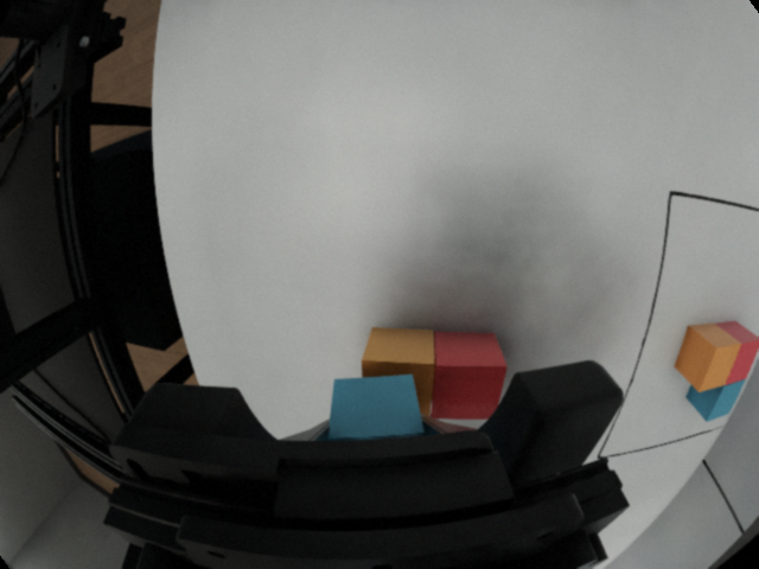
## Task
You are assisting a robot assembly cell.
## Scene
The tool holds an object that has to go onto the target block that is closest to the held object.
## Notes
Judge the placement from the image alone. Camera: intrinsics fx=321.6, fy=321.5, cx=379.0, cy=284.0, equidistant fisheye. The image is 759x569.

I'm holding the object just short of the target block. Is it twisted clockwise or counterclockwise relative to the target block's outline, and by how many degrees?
Counterclockwise, 2 degrees.

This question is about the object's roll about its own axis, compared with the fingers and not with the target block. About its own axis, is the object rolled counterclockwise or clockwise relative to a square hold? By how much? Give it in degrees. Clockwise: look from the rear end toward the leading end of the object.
Counterclockwise, 1 degree

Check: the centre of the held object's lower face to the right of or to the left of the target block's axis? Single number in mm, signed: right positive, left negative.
-10.4

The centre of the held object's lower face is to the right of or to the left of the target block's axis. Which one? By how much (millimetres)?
Left, 10.4 mm

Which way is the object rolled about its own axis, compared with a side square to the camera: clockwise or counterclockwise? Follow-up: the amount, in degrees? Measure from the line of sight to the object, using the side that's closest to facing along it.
Counterclockwise, 2 degrees

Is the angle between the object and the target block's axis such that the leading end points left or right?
Left

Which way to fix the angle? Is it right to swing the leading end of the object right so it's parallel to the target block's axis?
Yes
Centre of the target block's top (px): [397, 390]
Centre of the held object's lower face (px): [375, 404]
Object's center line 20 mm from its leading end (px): [376, 432]
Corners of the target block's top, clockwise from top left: [360, 359], [435, 363], [429, 418], [363, 413]
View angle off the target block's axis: 39 degrees
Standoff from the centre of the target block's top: 13.1 mm
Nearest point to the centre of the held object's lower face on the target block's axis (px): [395, 405]
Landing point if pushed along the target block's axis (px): [378, 390]
